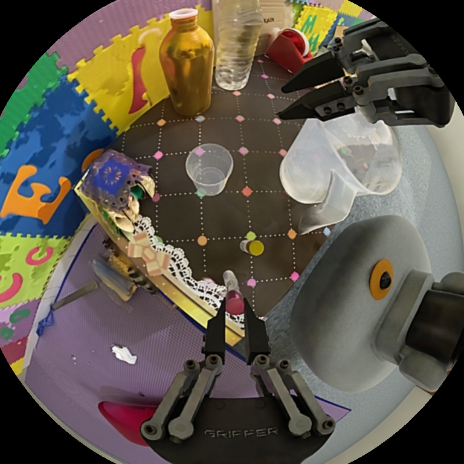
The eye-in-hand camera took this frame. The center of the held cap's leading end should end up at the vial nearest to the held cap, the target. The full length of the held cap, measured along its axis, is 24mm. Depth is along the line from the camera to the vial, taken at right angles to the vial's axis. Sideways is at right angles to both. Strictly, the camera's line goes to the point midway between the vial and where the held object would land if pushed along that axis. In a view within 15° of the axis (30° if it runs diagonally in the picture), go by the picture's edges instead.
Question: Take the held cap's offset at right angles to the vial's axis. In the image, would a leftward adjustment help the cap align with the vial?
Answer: No
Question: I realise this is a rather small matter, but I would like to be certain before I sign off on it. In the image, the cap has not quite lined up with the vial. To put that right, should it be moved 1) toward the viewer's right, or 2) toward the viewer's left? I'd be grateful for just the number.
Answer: 1
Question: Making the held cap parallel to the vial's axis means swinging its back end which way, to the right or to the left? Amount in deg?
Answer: 4° right
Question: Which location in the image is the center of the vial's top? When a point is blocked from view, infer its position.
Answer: (233, 289)
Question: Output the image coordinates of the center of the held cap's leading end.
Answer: (233, 297)
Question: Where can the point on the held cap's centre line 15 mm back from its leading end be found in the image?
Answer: (234, 303)
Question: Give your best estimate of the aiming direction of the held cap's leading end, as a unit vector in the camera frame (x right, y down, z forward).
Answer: [-0.03, 0.03, 1.00]
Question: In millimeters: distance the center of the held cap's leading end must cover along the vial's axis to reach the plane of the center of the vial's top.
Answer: Hard to tell from this far: roughly 25 to 46 mm. A closer look would settle it.
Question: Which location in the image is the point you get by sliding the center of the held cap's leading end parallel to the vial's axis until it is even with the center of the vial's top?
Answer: (230, 289)
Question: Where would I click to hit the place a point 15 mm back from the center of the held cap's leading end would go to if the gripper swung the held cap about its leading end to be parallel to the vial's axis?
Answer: (235, 303)
